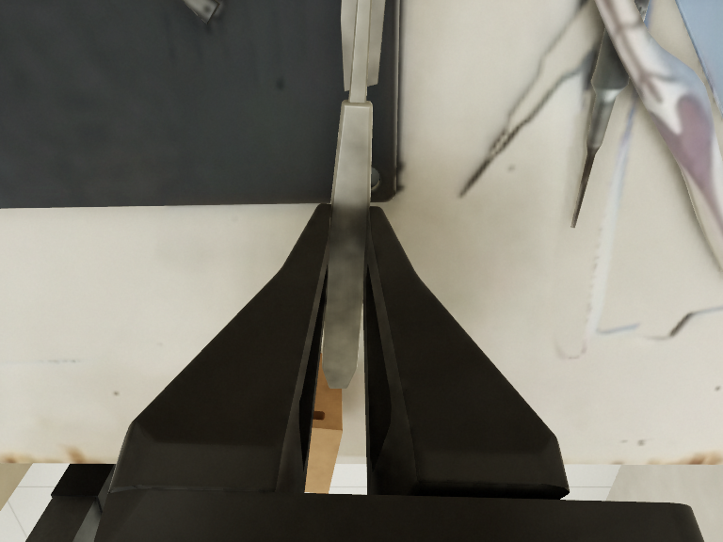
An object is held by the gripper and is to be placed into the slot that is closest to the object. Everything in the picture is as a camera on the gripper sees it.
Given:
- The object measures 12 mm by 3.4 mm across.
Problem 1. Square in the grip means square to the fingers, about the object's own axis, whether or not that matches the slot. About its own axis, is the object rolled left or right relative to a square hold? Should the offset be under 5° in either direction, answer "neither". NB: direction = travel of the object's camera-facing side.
neither

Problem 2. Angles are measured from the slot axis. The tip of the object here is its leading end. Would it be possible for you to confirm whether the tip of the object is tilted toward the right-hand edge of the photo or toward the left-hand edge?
It is tilted toward the right-hand edge.

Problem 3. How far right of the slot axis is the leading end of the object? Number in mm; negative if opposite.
8.9

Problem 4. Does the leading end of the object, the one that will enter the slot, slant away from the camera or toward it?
away

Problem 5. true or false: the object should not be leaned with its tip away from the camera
true

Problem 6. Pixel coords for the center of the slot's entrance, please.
[307, 414]

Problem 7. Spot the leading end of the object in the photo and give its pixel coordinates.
[338, 386]

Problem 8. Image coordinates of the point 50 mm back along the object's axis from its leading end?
[345, 276]

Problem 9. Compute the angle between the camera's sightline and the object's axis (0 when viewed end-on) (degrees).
38°

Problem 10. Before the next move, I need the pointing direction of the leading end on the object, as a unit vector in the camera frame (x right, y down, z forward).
[-0.07, 0.79, 0.61]

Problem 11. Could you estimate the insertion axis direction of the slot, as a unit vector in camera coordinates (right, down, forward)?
[-0.18, 0.86, 0.47]

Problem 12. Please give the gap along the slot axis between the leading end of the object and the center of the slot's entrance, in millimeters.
16.0 mm

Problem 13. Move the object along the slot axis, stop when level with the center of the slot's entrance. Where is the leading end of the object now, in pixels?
[331, 418]

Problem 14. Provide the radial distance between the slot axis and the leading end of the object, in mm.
8.9 mm

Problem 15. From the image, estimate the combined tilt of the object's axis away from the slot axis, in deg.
11°
